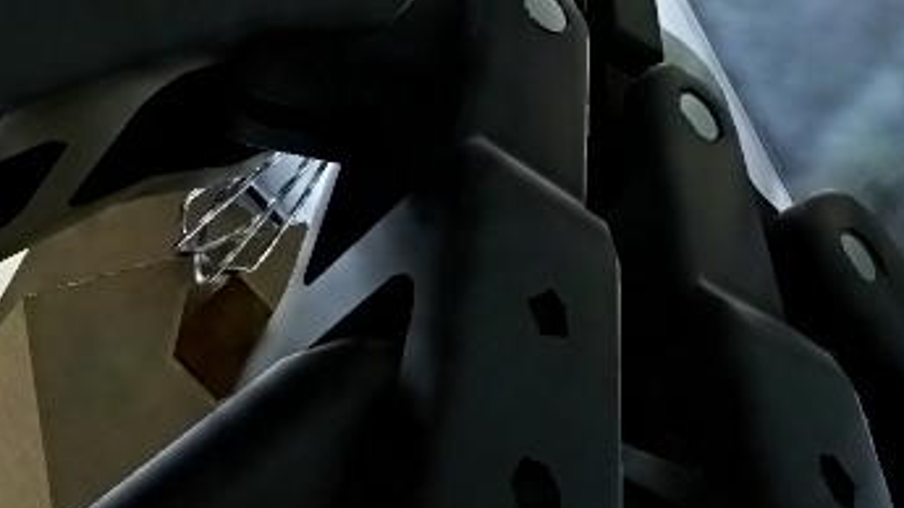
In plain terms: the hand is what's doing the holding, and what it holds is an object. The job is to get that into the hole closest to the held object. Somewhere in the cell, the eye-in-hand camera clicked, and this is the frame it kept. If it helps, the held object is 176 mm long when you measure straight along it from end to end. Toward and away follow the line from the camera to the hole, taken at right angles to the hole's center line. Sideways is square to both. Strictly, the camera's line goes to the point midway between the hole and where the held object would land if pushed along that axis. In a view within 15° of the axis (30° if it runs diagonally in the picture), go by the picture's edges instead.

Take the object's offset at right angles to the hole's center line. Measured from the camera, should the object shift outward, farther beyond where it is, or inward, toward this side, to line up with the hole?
Inward
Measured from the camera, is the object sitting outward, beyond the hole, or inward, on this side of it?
Outward
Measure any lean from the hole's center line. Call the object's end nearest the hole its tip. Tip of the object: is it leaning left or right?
Left.
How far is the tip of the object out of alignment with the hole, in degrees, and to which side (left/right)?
2 degrees, left
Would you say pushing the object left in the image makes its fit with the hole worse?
Yes
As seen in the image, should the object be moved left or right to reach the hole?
Right
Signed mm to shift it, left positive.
-14.5 mm
